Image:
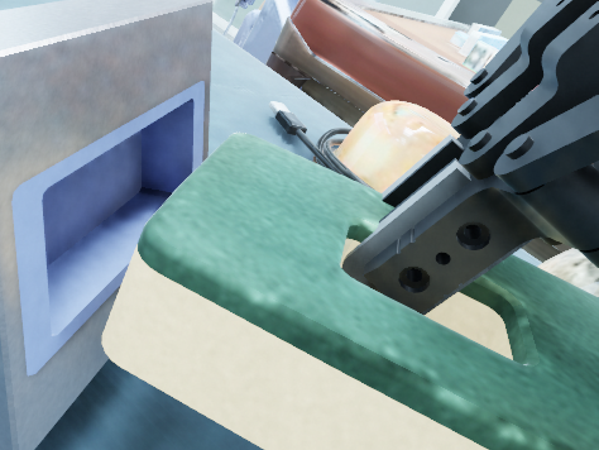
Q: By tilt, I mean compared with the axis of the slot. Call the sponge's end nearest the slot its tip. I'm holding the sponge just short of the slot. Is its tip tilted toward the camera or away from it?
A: Toward the camera.

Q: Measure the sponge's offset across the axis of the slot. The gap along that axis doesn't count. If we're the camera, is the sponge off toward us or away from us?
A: away from us

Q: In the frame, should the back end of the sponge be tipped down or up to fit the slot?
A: up

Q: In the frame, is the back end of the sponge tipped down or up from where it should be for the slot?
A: down

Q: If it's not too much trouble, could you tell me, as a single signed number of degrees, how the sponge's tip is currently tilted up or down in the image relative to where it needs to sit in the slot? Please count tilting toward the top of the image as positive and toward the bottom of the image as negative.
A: +15°

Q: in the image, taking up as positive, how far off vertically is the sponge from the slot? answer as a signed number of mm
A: -3.1 mm

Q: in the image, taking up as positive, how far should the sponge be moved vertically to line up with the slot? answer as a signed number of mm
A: +3.1 mm
